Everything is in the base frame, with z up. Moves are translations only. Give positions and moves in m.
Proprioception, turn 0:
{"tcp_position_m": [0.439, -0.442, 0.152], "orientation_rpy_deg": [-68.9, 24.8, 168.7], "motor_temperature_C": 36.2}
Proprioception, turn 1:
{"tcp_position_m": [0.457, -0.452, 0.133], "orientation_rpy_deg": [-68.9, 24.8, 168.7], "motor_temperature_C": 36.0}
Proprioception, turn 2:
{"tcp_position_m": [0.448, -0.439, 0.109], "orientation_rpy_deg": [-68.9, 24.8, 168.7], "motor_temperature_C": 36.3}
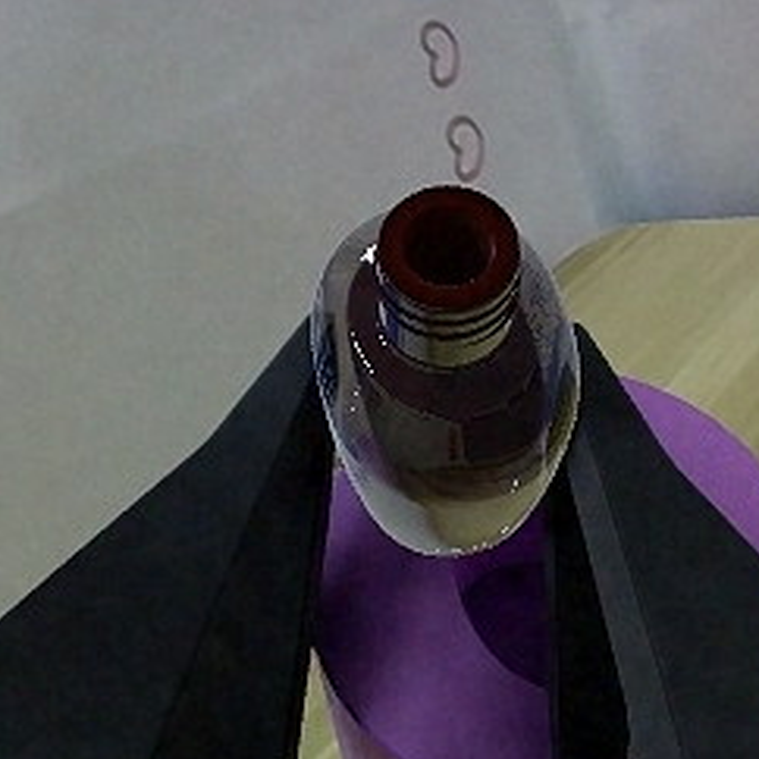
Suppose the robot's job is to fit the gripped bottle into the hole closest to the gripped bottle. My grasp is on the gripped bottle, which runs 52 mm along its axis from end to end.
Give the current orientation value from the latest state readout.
[-68.9, 24.8, 168.7]
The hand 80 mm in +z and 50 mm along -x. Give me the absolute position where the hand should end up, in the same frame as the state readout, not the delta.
[0.398, -0.439, 0.189]
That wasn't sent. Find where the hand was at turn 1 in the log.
[0.457, -0.452, 0.133]
